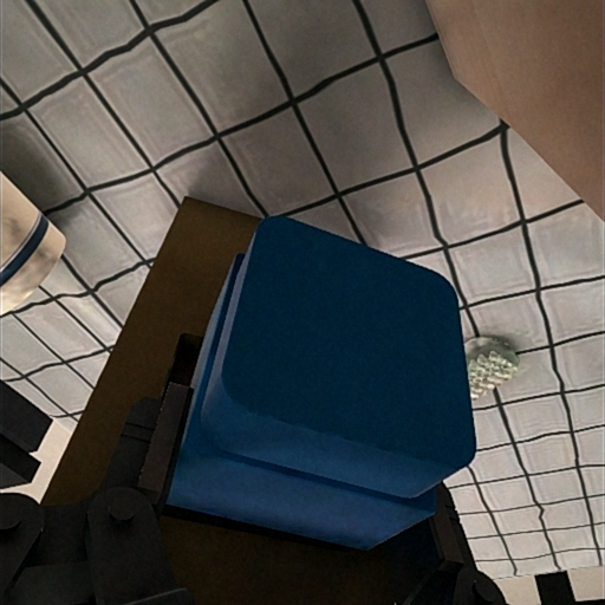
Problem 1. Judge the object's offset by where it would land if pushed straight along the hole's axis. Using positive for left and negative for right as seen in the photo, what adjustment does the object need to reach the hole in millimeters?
+7.0 mm

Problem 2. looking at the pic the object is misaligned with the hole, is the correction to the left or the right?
to the left

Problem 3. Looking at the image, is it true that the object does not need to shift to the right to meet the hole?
Yes

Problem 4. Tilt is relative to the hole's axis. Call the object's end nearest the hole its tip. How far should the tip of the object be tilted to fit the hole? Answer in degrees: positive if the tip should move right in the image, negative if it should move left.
+6°

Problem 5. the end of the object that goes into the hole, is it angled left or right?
left

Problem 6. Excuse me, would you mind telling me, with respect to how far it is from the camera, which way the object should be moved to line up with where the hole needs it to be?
Farther from the camera

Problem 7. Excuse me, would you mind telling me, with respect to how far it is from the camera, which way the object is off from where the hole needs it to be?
Too near the camera

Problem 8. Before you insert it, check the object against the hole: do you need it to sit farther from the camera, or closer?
Farther

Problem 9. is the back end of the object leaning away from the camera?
no

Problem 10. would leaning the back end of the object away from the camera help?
yes
